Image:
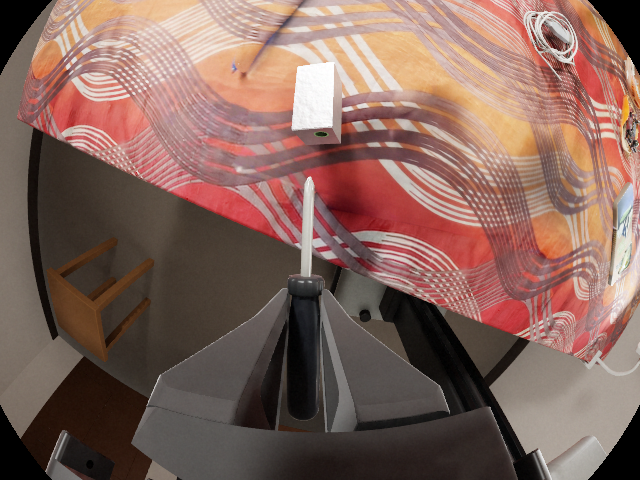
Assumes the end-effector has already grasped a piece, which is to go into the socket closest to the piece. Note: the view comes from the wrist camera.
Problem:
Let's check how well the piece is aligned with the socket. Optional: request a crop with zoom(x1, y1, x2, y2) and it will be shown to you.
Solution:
zoom(210, 80, 370, 240)
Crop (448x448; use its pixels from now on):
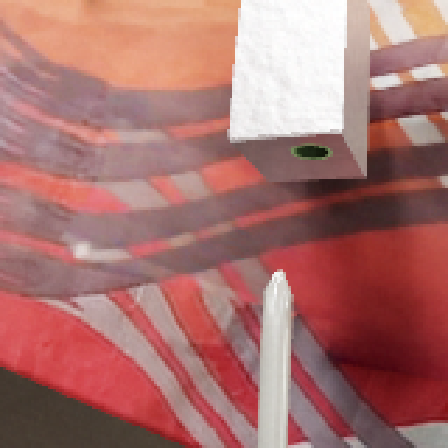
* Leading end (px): [279, 271]
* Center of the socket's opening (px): [311, 152]
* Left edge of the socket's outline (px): [294, 151]
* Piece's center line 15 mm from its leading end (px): [275, 363]
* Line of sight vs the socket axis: 67 degrees
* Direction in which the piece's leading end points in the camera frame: [0.04, -1.00, -0.04]
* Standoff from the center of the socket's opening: 22.7 mm
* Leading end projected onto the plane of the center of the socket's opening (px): [286, 142]
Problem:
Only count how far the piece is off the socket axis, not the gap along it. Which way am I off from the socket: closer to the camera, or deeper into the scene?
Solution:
Closer to the camera.
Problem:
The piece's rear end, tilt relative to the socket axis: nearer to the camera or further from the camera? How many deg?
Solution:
0 degrees
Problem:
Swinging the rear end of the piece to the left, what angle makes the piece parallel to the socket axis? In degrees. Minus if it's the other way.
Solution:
0
